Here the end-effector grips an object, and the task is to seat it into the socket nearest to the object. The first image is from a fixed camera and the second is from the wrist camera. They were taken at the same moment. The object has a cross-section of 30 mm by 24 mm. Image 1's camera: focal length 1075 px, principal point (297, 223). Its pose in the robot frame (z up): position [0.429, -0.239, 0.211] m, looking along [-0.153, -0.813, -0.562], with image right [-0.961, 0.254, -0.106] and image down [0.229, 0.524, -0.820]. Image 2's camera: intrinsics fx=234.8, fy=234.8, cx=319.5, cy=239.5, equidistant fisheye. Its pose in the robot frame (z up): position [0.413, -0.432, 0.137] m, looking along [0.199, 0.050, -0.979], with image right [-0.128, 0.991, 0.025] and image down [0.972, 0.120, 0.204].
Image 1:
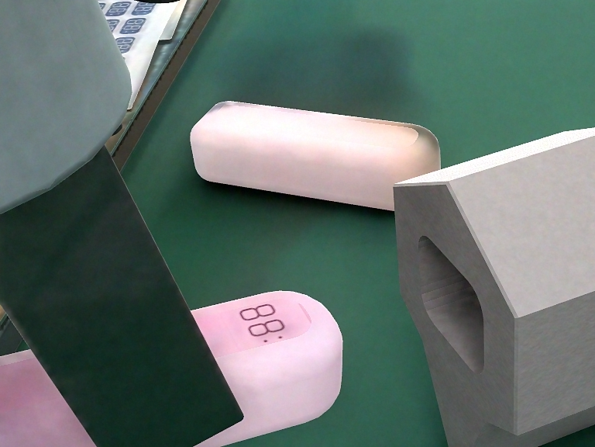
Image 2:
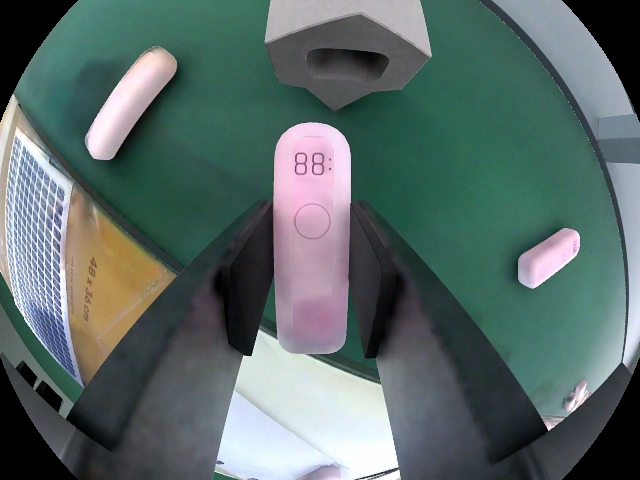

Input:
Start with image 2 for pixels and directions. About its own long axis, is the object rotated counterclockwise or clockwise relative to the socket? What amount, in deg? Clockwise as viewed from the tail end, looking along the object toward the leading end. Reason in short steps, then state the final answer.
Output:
Across its leading end, its midline runs from (295, 128) to (330, 129)
Matched to the socket, that would run from (295, 128) to (330, 128)
So it's rolled about 2° clockwise
=> clockwise, 2 degrees
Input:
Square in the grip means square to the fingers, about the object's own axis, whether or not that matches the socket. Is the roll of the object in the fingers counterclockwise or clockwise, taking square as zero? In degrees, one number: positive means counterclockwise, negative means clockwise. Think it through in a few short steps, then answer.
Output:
Across its leading end, its midline runs from (295, 128) to (330, 129)
Square in the fingers, that would run from (295, 128) to (330, 128)
So it's rolled about 2° clockwise
=> -2
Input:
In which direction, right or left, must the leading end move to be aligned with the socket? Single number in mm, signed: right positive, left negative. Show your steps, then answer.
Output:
Leading end at (312, 128), socket at (346, 66)
Gap along the axis ≈ 25.1 mm
Pushed straight in, it lands at (313, 77)
Its miss has a component of 32.0 px left
Scale that way ≈ 2.38 px/mm
Offset = 32.0 / 2.38 = 13.4 mm
=> 13.4
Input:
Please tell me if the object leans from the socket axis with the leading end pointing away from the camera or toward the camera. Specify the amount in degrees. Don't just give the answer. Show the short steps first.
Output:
If it were straight, the object would be seen about 75° from end-on
It's seen about 69° from end-on
Its tail end leans 75 - 69 = 6° toward the camera, so its leading end points away from the camera
=> away, 6 degrees
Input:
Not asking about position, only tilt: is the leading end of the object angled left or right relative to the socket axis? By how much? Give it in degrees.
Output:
0 degrees
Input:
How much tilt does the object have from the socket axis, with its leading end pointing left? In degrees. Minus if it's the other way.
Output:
0
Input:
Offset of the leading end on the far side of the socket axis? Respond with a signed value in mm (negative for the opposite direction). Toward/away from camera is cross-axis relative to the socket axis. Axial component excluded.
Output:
11.0
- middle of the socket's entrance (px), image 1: (450, 303)
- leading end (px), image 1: (335, 343)
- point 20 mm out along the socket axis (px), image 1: (372, 330)
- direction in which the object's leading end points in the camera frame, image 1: [0.93, -0.21, 0.30]
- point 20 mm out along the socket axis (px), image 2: (346, 109)
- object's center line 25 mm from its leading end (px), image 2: (312, 185)
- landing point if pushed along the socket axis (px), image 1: (427, 312)
